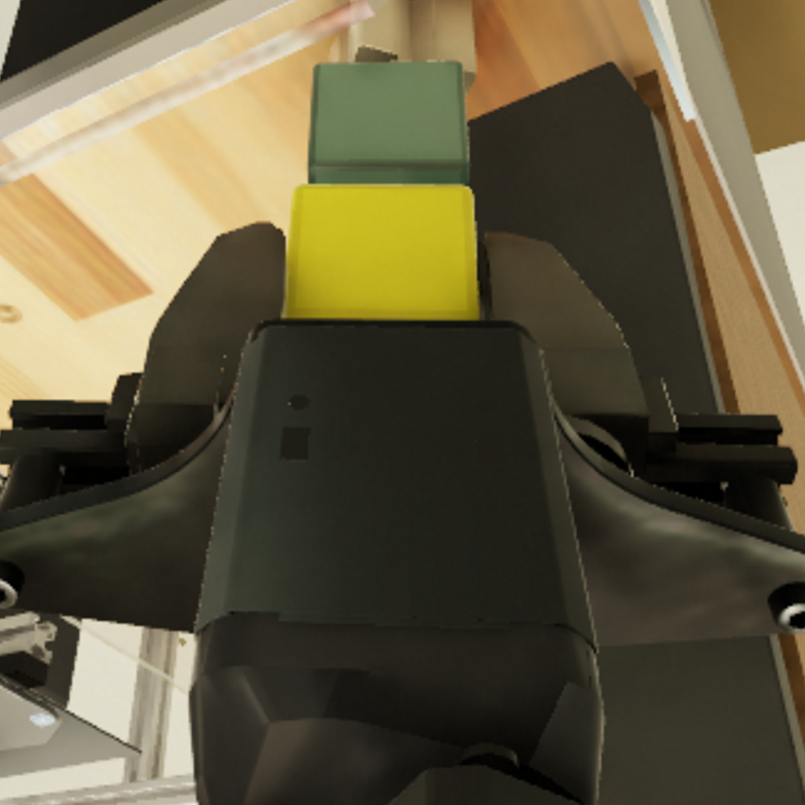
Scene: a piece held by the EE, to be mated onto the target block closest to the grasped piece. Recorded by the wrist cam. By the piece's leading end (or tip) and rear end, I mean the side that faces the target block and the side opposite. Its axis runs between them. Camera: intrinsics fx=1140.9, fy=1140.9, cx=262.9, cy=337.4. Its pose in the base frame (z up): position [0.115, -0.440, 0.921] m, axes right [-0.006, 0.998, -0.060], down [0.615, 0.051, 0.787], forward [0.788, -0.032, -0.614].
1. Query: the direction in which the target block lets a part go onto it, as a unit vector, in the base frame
[0.00, 0.00, -1.00]
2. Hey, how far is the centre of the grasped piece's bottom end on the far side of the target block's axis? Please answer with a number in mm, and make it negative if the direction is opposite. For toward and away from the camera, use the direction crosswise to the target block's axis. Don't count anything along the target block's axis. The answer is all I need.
0.8
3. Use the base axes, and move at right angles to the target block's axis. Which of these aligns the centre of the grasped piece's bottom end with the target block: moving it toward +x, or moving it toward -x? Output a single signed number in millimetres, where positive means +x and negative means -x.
-0.9
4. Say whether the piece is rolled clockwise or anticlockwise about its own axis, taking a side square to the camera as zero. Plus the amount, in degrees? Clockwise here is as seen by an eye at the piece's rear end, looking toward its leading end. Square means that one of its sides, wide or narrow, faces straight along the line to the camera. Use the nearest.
clockwise, 1.0 deg
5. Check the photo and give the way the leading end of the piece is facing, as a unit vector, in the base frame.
[0.00, 0.01, -1.00]
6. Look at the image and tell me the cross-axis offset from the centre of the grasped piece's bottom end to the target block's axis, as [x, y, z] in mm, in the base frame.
[-0.9, 1.6, 0.0]
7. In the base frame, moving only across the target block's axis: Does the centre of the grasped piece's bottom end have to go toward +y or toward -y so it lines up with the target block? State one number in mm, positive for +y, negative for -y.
1.6
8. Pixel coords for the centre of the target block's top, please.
(386, 223)
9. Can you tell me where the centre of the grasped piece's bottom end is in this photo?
(378, 302)
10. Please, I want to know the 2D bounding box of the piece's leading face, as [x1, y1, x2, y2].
[292, 178, 473, 401]
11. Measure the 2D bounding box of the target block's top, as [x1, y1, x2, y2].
[305, 164, 471, 275]
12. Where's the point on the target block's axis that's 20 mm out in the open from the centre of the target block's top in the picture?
(387, 305)
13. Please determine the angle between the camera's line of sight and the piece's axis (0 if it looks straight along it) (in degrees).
50.0 deg
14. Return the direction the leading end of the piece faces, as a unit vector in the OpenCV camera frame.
[0.07, -0.79, 0.62]
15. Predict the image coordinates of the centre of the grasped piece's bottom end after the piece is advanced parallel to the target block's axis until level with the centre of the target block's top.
(377, 226)
